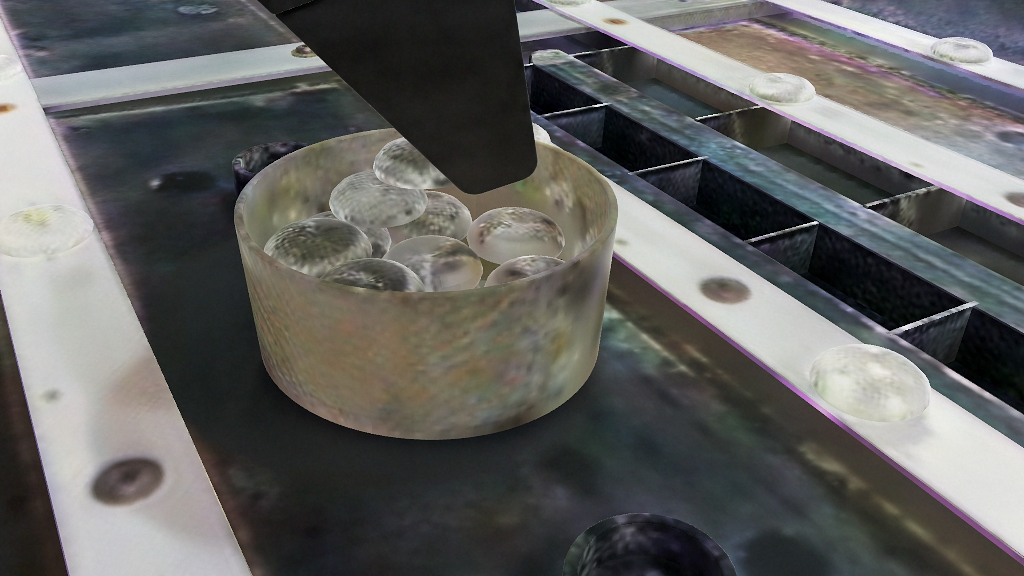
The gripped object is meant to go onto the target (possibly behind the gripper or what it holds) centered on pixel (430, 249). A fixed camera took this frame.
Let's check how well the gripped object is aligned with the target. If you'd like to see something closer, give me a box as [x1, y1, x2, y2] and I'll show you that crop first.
[320, 120, 520, 320]
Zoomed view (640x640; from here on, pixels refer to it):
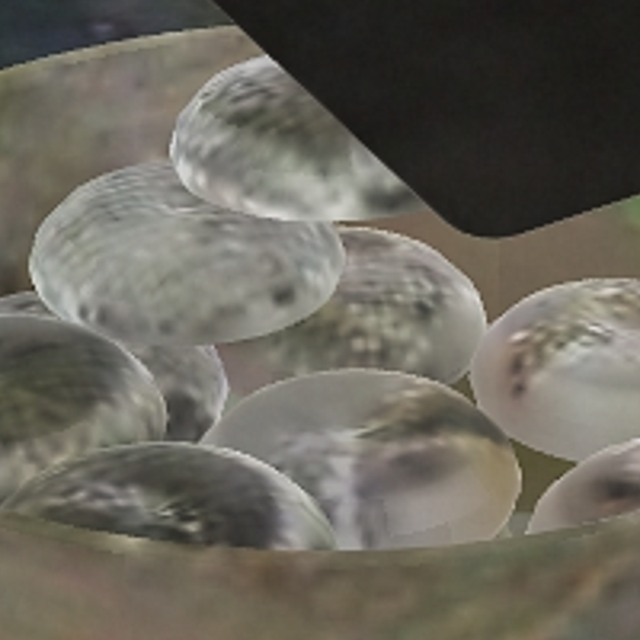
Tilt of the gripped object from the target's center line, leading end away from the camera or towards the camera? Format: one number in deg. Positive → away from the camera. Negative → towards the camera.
-4
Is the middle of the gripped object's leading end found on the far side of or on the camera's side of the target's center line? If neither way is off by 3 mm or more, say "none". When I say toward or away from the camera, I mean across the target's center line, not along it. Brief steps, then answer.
Leading end at (344, 160), target at (353, 413)
Gap along the axis ≈ 11.1 mm
Pushed straight on, it lands at (349, 374)
Its miss has a component of 39.6 px away from the camera
Scale that way ≈ 10.14 px/mm
Offset = 39.6 / 10.14 = 3.9 mm
So: far side
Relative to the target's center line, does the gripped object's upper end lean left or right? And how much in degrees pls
left, 2°
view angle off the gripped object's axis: 70°
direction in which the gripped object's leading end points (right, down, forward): [0.01, 0.89, 0.46]
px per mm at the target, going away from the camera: 10.4
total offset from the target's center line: 3.9 mm
